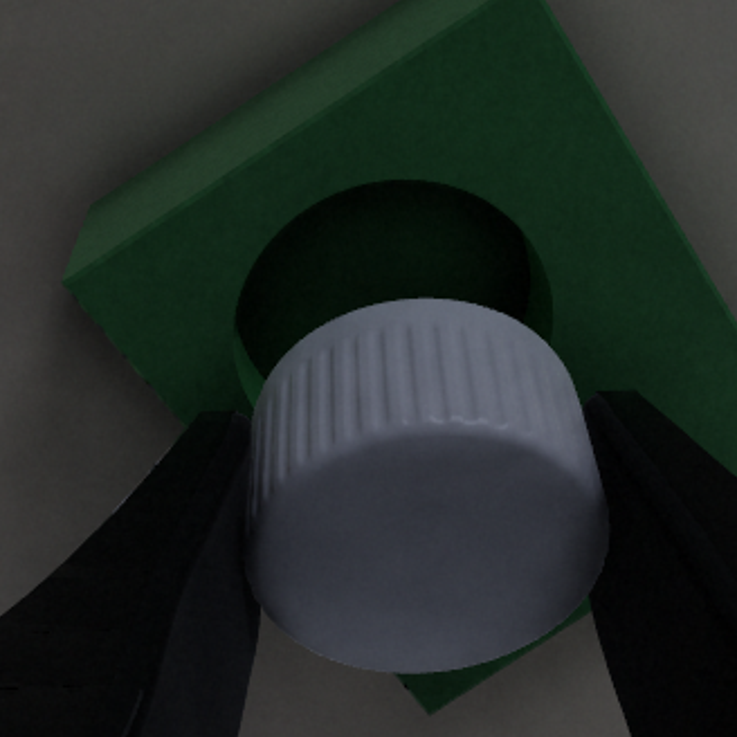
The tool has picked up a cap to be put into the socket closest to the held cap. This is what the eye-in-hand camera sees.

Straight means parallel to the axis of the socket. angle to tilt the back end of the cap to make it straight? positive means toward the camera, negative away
+11°

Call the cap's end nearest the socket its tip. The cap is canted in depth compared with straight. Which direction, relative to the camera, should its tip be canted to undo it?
Away from the camera

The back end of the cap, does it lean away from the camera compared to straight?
Yes

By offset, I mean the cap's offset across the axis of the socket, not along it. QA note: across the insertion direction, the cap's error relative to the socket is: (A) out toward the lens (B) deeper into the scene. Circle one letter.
B

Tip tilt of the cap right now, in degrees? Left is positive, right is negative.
-7°

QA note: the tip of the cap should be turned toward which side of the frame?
Left
